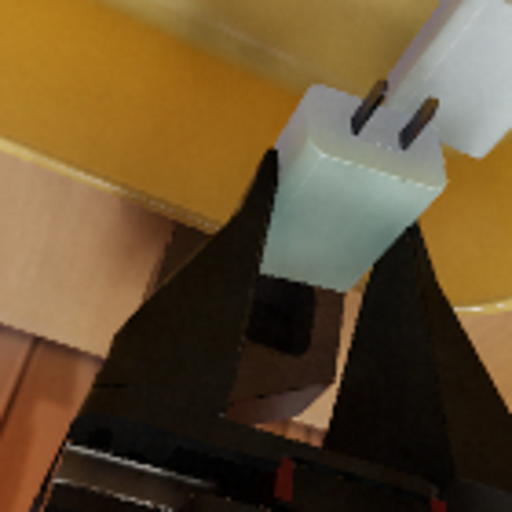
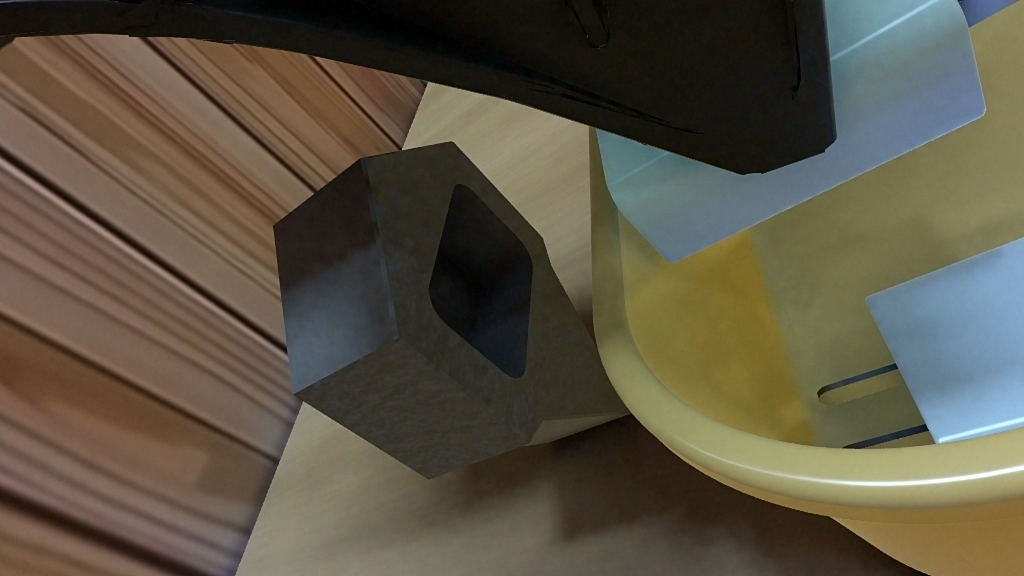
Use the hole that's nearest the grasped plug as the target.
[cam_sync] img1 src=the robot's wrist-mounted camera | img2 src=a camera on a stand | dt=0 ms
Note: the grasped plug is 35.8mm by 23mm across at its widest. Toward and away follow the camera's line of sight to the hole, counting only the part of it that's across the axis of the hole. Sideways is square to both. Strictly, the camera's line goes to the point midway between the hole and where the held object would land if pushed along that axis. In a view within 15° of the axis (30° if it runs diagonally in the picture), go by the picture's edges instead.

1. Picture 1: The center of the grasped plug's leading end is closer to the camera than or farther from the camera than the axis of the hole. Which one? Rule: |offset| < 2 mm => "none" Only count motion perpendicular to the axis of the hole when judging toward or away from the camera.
closer
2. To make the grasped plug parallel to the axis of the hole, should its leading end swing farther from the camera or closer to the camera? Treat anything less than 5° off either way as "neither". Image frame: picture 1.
neither
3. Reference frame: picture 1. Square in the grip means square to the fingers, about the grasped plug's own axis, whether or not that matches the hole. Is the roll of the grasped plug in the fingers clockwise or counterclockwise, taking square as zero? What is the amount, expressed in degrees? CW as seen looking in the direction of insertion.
8.3° counterclockwise
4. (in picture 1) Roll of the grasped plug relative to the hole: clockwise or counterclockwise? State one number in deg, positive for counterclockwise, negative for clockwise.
9.5
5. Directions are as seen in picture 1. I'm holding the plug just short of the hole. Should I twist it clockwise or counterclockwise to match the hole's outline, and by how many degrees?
Clockwise, 9.5 degrees.
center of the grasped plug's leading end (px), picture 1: (295, 246)
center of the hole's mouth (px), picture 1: (254, 301)
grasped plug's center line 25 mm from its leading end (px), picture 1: (335, 193)
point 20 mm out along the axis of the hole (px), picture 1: (279, 268)
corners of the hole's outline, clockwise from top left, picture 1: (203, 242), (319, 287), (307, 361), (181, 316)
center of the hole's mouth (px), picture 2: (488, 275)
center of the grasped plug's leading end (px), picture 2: (628, 168)
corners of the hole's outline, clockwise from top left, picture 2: (457, 174), (533, 254), (523, 389), (423, 305)
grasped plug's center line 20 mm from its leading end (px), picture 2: (733, 107)
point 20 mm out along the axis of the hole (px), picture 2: (565, 233)
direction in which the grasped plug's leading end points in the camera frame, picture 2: [-0.78, 0.41, 0.48]
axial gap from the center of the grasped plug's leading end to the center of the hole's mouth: 37.2 mm
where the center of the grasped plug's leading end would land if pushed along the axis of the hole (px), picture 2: (475, 256)
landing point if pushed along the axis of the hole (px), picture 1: (246, 310)
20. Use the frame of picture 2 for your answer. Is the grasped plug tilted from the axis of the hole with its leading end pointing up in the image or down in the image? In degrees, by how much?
0.3° down
